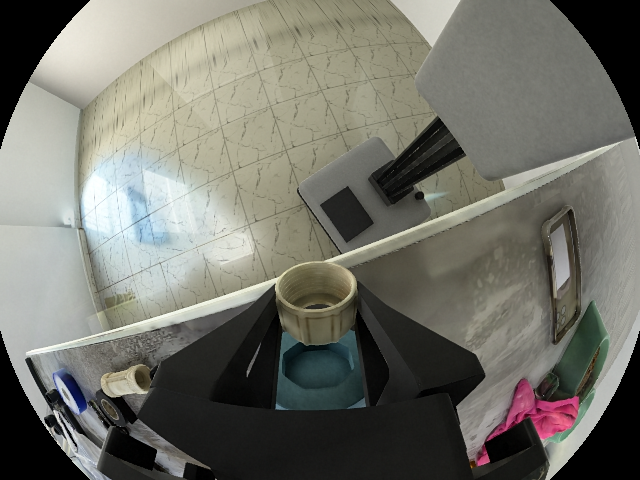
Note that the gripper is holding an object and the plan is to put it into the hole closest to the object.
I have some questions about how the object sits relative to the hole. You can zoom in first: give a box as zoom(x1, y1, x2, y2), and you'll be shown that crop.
zoom(220, 250, 430, 460)
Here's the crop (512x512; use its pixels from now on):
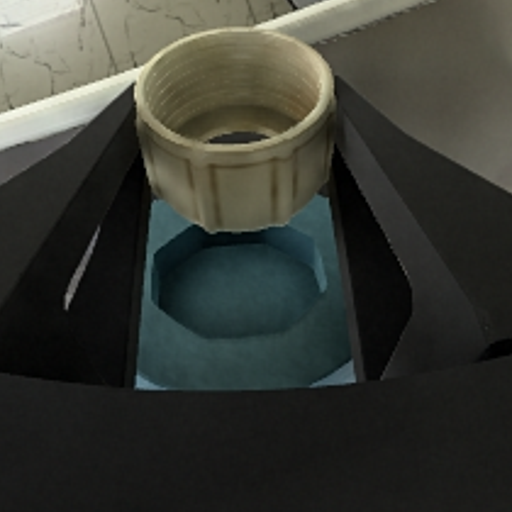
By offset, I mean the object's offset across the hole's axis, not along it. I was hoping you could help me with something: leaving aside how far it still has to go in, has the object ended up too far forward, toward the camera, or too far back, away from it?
back
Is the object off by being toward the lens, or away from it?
Away from the lens, 4.1 mm.
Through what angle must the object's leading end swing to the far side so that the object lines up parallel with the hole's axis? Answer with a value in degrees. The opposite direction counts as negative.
-11
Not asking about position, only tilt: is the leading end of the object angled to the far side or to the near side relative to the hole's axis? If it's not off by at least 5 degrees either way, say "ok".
far side
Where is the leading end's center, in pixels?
(240, 169)
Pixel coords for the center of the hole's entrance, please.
(236, 271)
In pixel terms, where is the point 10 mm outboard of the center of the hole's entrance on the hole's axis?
(234, 242)
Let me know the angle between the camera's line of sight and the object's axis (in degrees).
42
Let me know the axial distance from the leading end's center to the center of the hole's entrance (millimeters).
28.3
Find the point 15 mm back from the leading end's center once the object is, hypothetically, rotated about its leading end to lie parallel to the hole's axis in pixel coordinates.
(236, 110)
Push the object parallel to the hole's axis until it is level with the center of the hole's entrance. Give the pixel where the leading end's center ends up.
(246, 258)
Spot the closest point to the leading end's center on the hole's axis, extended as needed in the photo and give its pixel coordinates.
(229, 181)
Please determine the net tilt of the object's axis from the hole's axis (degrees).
11
